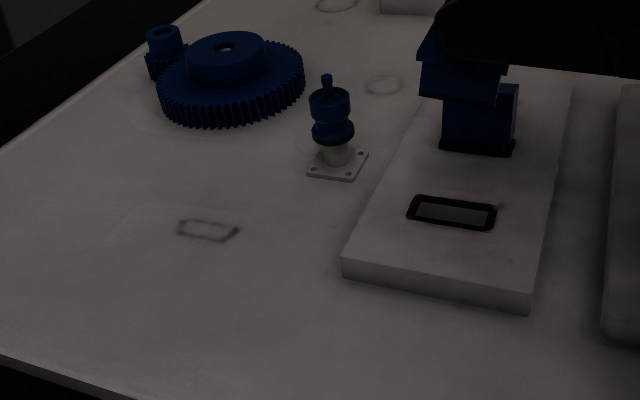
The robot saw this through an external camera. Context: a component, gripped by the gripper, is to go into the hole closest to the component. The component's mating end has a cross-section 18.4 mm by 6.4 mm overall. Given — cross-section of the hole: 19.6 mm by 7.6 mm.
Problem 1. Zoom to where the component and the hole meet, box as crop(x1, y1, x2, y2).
crop(350, 30, 600, 280)
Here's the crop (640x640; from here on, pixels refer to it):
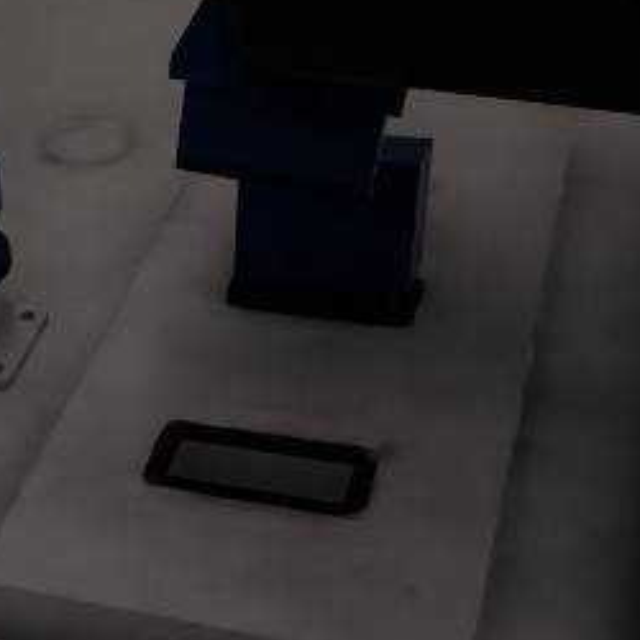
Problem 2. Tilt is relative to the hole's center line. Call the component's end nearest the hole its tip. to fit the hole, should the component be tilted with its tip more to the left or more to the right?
right
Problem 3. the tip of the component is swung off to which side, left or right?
left
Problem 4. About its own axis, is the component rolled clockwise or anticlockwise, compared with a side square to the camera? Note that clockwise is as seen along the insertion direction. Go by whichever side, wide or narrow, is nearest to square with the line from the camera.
clockwise
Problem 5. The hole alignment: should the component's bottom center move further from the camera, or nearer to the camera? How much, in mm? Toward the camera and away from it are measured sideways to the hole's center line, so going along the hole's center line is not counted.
nearer, 2.5 mm
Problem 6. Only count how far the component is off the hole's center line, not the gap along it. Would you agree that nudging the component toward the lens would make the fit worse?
No
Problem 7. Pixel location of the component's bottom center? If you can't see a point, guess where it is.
[275, 170]
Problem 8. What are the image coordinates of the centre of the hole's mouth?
[259, 467]
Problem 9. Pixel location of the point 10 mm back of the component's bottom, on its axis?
[291, 75]
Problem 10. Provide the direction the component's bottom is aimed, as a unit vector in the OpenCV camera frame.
[-0.01, 0.78, 0.63]
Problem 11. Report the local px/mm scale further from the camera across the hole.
5.8
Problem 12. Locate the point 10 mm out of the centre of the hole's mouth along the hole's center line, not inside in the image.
[261, 394]
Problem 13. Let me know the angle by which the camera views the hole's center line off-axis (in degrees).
50 deg
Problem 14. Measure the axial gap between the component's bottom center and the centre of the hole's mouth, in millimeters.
35.2 mm
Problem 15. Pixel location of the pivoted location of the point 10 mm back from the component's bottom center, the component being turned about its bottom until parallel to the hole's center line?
[277, 75]
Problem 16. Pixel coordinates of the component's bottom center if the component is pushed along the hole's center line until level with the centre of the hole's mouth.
[268, 453]
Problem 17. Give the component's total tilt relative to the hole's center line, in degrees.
7 deg
